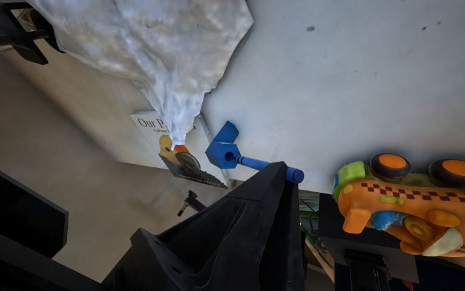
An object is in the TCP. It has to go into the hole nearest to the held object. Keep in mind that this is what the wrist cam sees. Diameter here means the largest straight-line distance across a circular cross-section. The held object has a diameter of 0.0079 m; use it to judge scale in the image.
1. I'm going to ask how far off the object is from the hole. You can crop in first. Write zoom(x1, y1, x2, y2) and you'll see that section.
zoom(190, 110, 290, 210)
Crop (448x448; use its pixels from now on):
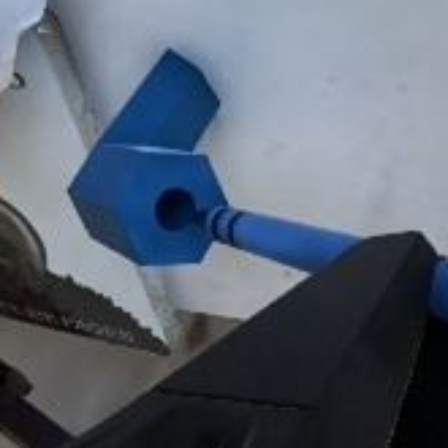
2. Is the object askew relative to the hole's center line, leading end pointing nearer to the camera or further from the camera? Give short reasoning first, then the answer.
If it were straight, the object would be seen about 28° from end-on
It's seen about 25° from end-on
Its back end leans 28 - 25 = 3° nearer to the camera, so its leading end points further from the camera
=> further
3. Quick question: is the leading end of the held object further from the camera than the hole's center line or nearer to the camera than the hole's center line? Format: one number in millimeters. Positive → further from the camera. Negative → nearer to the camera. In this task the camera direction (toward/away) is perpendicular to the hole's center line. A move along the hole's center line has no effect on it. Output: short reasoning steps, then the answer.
Leading end at [198, 217], hole at [175, 209]
Gap along the axis ≈ 0.8 mm
Pushed straight in, it lands at [196, 216]
Its miss has a component of 22.5 px further from the camera
Scale that way ≈ 3.87 px/mm
Offset = 22.5 / 3.87 = 5.8 mm
=> 5.8
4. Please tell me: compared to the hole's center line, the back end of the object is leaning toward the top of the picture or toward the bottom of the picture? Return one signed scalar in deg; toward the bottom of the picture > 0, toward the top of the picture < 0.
-1
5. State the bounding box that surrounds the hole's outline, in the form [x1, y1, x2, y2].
[155, 187, 195, 231]
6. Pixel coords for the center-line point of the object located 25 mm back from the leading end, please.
[249, 231]
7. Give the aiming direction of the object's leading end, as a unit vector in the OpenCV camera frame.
[-0.39, -0.04, 0.92]
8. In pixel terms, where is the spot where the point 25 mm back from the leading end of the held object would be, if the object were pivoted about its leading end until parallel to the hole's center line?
[255, 235]
